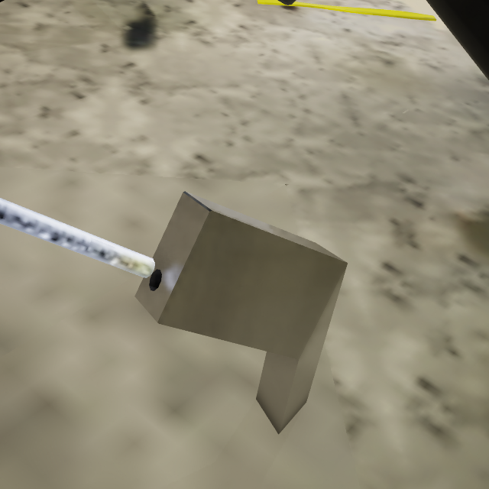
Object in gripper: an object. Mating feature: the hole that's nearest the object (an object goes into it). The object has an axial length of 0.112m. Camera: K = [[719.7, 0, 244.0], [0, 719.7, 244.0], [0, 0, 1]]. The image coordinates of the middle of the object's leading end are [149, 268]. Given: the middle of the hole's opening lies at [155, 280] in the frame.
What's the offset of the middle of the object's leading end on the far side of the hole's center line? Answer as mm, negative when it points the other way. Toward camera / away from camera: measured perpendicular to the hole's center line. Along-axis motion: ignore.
-3

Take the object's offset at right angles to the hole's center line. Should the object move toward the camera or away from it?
away

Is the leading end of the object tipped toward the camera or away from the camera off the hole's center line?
away

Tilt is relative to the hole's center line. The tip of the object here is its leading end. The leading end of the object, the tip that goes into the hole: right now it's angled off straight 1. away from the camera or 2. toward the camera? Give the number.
1

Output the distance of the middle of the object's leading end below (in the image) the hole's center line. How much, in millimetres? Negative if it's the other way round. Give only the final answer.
-3

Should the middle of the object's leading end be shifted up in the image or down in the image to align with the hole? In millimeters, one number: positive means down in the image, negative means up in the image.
3

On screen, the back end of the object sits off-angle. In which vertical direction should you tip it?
Down

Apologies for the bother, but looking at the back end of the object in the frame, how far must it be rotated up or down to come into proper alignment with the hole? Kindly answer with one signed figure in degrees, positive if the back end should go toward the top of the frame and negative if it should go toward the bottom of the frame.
-3°

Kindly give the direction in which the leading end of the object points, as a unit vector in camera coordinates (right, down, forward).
[0.73, 0.33, 0.60]

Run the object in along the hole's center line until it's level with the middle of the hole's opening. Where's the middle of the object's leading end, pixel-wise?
[162, 272]
